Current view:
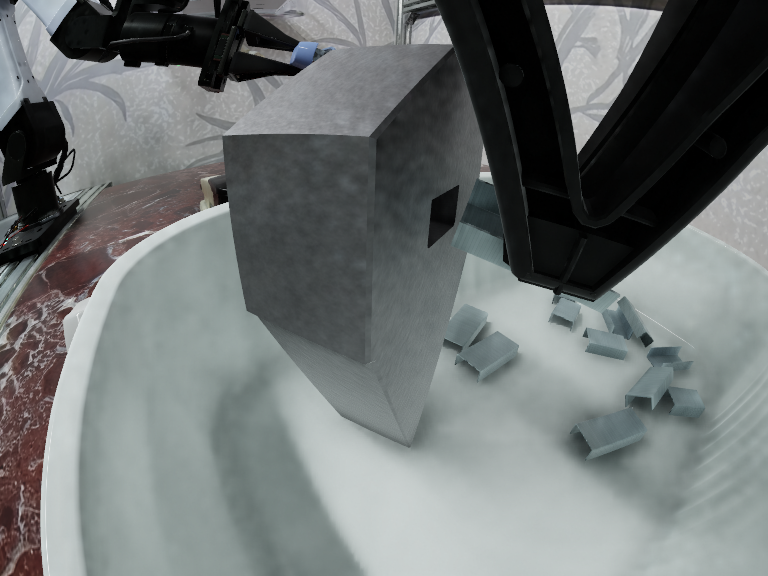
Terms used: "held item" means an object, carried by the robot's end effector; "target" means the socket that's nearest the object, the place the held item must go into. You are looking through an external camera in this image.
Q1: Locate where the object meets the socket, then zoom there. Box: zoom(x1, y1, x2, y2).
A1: zoom(410, 130, 540, 260)
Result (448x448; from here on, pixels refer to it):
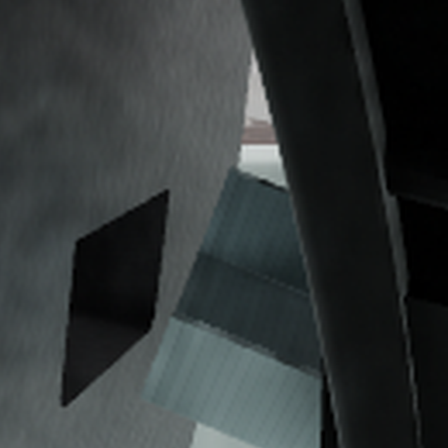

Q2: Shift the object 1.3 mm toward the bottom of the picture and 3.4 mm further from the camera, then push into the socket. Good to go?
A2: Not yet. Tilt the object's tail end 9.6° toward the top of the picture and 12.9° nearer to the camera, pivoting on its leading end. Turn it 21.9° clockwise, as seen from its tail end. Then make that move, and push it straight in.
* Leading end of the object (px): (186, 279)
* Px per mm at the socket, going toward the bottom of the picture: 18.5
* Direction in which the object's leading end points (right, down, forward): [-0.91, -0.39, 0.14]
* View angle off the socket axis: 73.7°
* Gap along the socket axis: 4.3 mm
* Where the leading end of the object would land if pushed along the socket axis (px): (105, 262)
